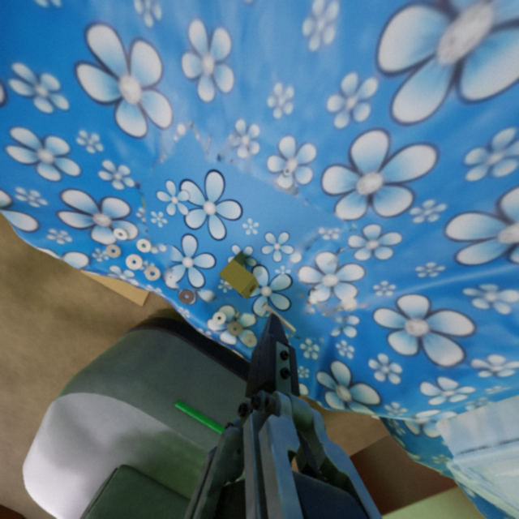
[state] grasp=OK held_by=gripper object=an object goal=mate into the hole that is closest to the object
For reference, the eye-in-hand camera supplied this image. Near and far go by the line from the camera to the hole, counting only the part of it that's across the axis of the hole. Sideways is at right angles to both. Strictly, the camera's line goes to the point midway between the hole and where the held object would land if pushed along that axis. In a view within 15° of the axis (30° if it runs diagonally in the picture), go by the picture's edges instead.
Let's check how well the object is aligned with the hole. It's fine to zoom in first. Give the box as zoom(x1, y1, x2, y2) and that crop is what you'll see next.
zoom(220, 250, 320, 350)
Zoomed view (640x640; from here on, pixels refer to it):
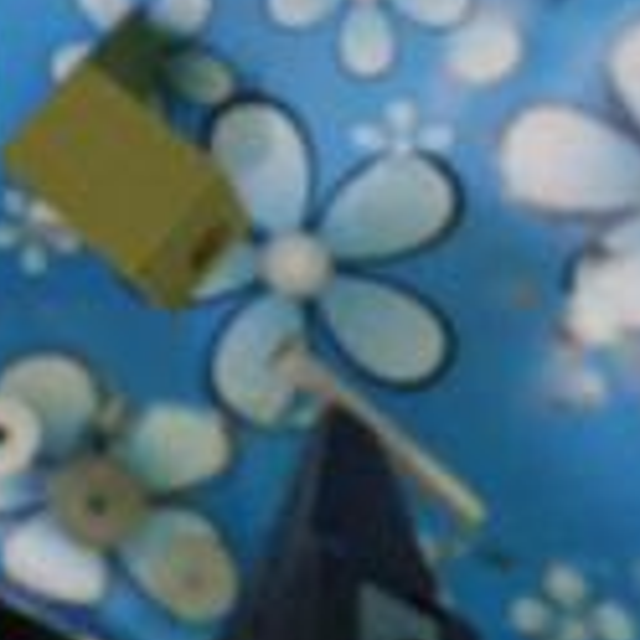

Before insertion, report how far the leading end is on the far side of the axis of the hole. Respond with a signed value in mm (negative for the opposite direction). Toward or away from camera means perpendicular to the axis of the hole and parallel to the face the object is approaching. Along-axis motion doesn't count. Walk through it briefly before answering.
Leading end at [277, 346], hole at [210, 246]
Gap along the axis ≈ 14.6 mm
Pushed straight in, it lands at [204, 284]
Its miss has a component of 19.3 px away from the camera
Scale that way ≈ 2.31 px/mm
Offset = 19.3 / 2.31 = 8.4 mm
Final answer: 8.4

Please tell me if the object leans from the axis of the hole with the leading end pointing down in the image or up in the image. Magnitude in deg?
up, 1 degree

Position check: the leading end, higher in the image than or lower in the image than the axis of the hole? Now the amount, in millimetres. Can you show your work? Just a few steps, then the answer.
Leading end at [277, 346], hole at [210, 246]
Gap along the axis ≈ 14.6 mm
Pushed straight in, it lands at [204, 284]
Its miss has a component of 32.6 px down in the image
Scale that way ≈ 6.94 px/mm
Offset = 32.6 / 6.94 = 4.7 mm
Final answer: lower, 4.7 mm

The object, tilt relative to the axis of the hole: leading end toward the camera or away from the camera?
toward

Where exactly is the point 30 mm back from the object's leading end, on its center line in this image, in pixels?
[444, 490]

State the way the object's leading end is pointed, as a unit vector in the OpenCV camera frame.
[-0.77, -0.62, 0.16]

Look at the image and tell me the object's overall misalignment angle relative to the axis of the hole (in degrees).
16 degrees
